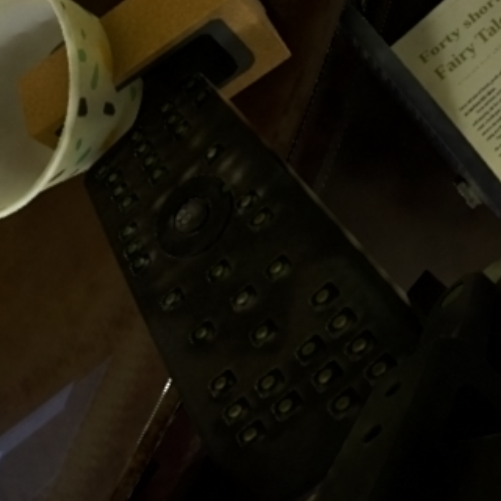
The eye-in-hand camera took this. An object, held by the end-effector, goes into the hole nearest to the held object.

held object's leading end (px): (155, 137)
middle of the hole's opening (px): (157, 97)
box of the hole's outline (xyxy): [69, 30, 243, 153]
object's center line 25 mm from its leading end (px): (180, 176)
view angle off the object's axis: 38.6°
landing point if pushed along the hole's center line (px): (143, 108)
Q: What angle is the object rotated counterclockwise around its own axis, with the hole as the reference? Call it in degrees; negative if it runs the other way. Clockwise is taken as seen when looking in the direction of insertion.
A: 1.2
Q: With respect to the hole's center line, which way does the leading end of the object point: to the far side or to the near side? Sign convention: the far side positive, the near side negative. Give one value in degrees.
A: 18.3
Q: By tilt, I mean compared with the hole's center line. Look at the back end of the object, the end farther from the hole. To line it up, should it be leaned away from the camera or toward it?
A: Away
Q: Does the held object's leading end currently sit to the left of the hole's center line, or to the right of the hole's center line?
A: left
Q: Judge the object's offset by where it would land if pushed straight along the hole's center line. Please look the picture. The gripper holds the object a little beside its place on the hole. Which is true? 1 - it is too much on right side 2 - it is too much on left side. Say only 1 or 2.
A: 2
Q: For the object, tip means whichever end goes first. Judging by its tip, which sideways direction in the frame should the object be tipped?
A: Right
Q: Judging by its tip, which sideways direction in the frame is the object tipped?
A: Left
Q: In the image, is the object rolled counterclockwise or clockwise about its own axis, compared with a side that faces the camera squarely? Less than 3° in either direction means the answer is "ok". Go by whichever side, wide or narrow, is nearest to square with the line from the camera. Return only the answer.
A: counterclockwise
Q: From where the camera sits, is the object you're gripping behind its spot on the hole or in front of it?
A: Behind
